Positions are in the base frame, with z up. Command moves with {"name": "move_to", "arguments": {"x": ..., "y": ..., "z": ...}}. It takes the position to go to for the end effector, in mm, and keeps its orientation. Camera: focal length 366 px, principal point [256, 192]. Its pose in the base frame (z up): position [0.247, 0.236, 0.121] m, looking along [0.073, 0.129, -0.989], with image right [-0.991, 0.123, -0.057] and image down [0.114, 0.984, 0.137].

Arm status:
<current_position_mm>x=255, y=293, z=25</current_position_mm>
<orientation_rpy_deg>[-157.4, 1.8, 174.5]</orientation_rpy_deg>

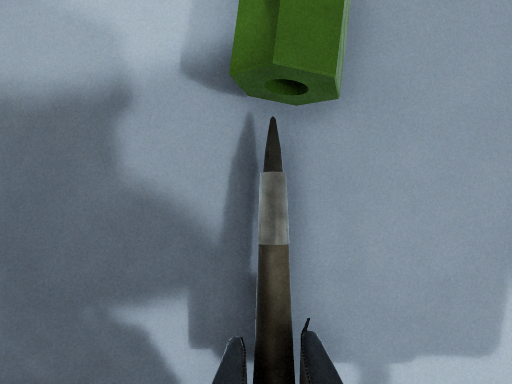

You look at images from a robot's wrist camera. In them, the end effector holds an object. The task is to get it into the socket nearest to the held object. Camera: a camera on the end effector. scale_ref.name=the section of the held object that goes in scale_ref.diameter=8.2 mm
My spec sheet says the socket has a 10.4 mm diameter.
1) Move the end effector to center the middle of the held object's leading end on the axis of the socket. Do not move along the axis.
{"name": "move_to", "arguments": {"x": 251, "y": 290, "z": 45}}
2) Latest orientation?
[-157.4, 1.8, 174.5]
